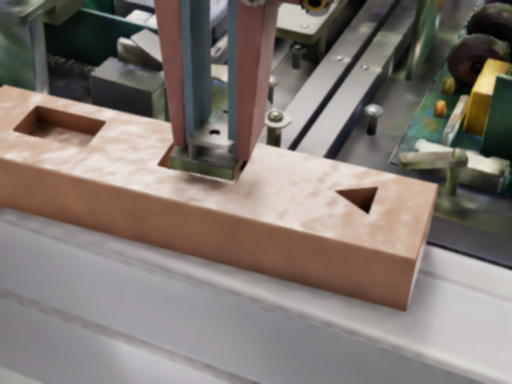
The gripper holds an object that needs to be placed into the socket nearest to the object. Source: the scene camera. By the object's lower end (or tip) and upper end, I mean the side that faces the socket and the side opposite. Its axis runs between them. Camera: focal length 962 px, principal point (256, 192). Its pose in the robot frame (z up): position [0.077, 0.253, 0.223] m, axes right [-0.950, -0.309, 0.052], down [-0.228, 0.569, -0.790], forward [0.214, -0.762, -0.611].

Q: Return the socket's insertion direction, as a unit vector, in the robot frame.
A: [0.00, 0.00, -1.00]
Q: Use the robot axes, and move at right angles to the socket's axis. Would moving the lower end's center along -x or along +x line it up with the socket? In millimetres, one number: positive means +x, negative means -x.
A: +3
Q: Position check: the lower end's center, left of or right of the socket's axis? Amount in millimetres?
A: 1 mm right
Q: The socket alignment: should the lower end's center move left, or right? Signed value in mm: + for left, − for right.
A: +1
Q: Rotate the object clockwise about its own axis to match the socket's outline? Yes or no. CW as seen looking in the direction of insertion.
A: Yes
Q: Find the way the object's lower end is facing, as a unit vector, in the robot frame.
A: [-0.01, 0.01, -1.00]
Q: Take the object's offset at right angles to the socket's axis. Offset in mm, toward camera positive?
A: 9 mm
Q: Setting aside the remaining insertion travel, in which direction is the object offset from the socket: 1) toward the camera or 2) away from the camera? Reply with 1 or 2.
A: 1
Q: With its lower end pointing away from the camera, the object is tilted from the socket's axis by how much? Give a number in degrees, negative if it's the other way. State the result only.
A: -1
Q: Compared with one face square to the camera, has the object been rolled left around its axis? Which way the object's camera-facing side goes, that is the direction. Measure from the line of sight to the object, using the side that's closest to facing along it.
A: Yes
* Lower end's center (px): (206, 164)
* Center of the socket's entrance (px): (204, 160)
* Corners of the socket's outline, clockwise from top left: (176, 137), (252, 154), (235, 184), (156, 165)
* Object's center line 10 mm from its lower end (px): (206, 140)
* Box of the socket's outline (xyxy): [156, 137, 252, 184]
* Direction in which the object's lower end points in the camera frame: [-0.05, 0.80, 0.60]
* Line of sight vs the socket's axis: 54°
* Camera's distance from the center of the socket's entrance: 34.1 cm
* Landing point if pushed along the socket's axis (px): (206, 174)
